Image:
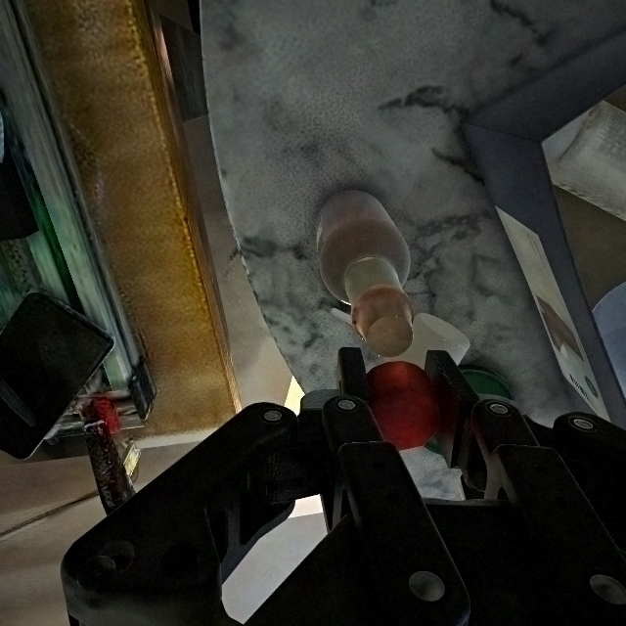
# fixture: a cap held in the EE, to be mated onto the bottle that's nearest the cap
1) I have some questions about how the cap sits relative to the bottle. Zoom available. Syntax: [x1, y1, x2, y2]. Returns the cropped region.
[290, 280, 460, 450]
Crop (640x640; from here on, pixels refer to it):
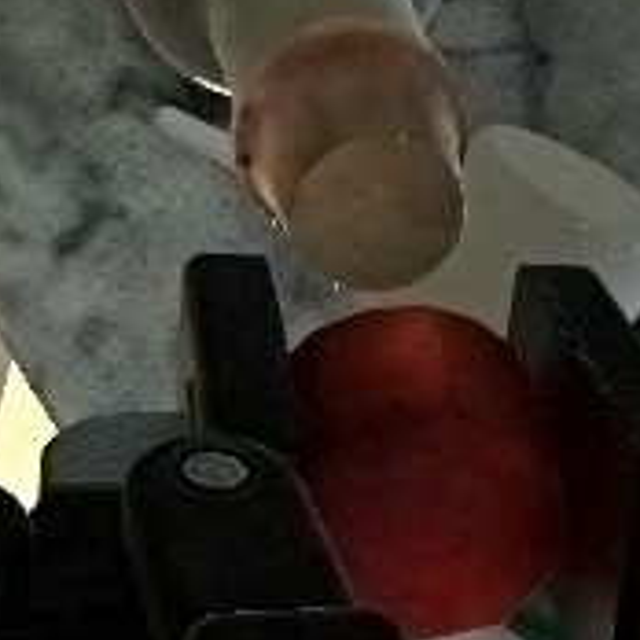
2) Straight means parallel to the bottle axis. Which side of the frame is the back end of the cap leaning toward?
Left
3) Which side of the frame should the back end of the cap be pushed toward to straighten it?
Right
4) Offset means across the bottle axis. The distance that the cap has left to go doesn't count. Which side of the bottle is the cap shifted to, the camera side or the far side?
The far side, 1.9 mm.
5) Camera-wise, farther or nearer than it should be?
Farther
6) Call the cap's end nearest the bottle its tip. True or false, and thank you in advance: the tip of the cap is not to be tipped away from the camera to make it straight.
False
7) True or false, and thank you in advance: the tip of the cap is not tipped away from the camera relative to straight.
True
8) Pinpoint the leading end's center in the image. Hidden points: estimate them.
(394, 420)
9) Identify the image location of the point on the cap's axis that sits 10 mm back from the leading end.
(411, 499)
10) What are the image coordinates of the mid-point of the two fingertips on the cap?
(374, 357)
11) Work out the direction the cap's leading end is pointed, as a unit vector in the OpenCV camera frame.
[0.00, -0.51, 0.86]
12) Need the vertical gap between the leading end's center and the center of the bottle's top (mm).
32.4
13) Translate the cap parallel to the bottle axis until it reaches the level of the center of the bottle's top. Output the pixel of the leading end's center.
(343, 244)
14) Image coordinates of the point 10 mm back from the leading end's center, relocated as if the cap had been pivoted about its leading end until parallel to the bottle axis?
(414, 488)
